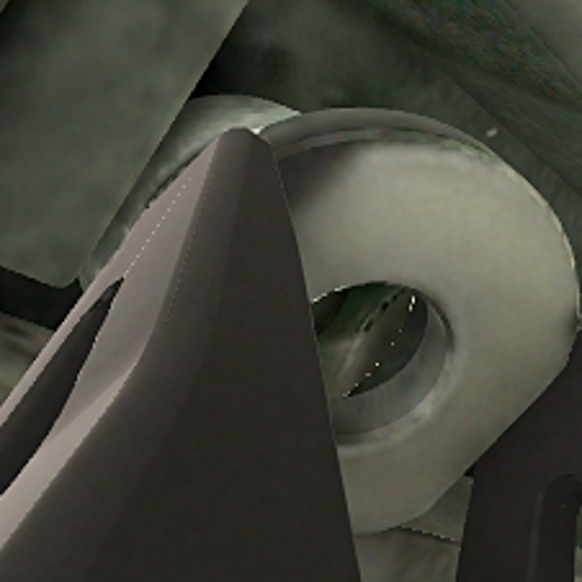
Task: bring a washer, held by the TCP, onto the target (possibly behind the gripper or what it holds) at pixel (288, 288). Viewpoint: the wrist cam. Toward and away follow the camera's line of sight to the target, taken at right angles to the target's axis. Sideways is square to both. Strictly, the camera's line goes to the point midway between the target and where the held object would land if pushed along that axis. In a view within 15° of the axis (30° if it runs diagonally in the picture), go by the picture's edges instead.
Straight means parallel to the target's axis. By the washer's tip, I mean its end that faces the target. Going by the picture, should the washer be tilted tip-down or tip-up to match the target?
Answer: tip-down
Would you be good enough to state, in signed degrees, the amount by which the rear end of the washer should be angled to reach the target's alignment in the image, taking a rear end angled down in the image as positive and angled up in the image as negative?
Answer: -15.8°
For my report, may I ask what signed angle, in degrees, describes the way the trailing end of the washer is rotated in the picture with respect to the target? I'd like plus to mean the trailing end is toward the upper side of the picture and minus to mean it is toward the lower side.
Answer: -15.8°
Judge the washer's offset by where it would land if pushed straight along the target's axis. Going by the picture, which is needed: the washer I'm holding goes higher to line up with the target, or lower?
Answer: lower
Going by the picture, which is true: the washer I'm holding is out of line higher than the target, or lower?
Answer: higher
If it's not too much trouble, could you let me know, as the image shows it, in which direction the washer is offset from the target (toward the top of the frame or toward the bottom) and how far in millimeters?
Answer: Toward the top of the frame, 0.8 mm
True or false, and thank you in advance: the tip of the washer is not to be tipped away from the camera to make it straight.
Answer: True
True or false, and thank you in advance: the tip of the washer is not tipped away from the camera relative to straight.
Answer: False
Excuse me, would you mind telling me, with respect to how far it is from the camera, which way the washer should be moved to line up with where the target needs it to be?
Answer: Farther from the camera
